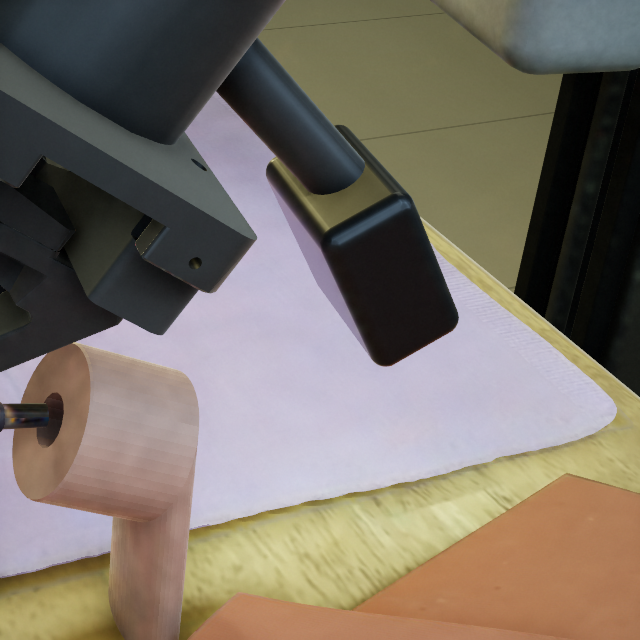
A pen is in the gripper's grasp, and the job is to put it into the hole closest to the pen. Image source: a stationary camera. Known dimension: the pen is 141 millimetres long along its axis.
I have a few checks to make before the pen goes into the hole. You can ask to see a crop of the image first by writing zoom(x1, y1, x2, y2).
zoom(0, 350, 120, 470)
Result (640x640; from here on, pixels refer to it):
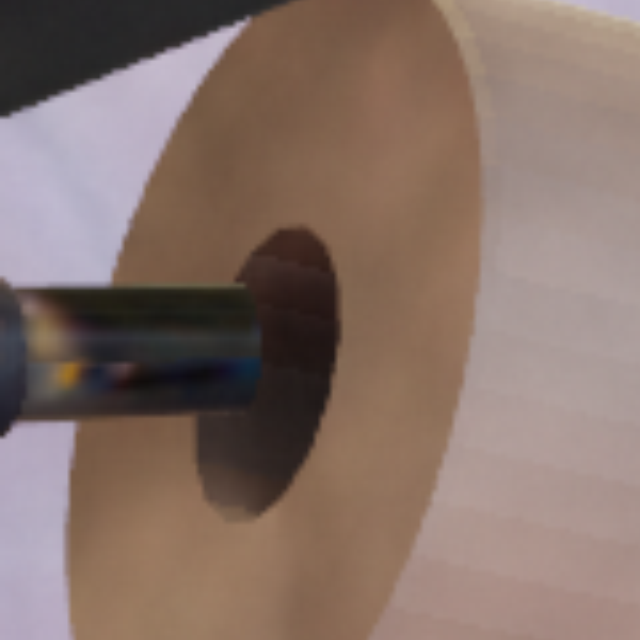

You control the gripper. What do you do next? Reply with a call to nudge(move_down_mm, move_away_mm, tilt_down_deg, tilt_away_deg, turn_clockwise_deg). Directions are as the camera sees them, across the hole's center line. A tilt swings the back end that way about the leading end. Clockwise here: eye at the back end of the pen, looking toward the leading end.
nudge(0.8, 2.6, -13, -9, 0)

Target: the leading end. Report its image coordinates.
(243, 348)

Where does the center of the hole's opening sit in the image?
(266, 373)

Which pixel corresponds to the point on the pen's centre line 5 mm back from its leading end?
(128, 349)

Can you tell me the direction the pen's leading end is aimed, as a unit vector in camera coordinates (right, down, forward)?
[0.89, 0.02, 0.45]

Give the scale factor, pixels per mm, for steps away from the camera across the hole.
10.0

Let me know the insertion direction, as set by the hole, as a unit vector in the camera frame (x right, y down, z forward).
[0.79, 0.25, 0.57]

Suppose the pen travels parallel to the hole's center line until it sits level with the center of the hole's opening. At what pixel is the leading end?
(296, 360)
